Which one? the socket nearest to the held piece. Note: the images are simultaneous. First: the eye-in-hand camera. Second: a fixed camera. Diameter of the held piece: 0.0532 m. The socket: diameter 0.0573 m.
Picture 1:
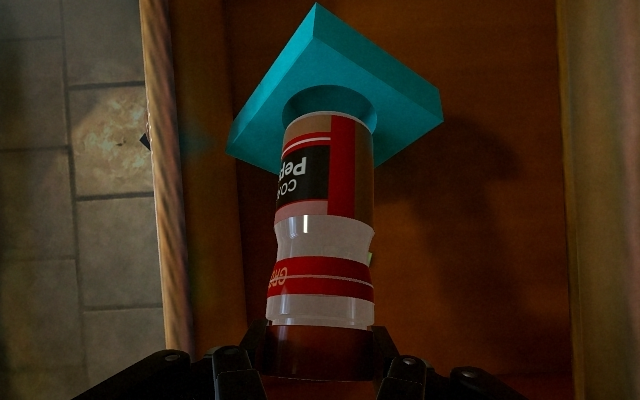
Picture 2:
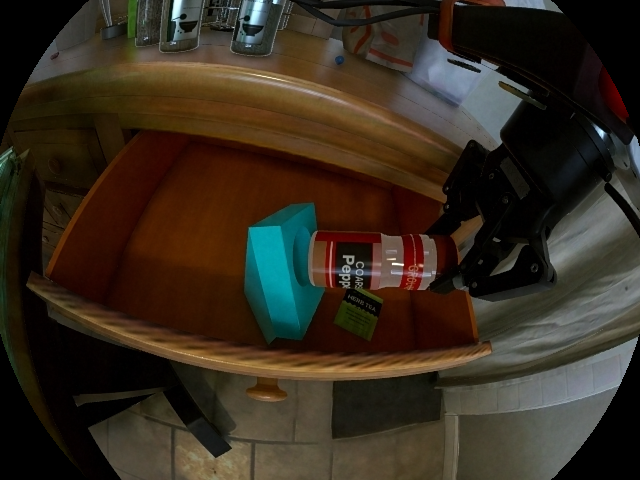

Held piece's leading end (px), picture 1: x=328, y=136
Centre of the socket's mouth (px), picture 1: x=329, y=122
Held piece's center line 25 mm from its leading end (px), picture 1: x=326, y=172
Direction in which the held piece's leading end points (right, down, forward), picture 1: [0.05, -0.91, 0.41]
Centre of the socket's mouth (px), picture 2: x=304, y=256
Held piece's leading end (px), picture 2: x=313, y=258
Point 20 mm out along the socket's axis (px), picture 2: x=324, y=256
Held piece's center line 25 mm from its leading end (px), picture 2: x=339, y=259
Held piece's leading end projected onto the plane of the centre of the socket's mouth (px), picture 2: x=305, y=258
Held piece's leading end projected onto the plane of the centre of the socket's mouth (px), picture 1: x=329, y=125
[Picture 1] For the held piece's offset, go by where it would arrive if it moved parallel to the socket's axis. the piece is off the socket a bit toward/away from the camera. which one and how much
away, 3.2 mm
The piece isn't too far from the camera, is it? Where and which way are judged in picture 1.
Yes, it is.
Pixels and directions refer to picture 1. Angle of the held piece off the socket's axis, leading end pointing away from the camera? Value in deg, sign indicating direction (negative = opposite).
-7
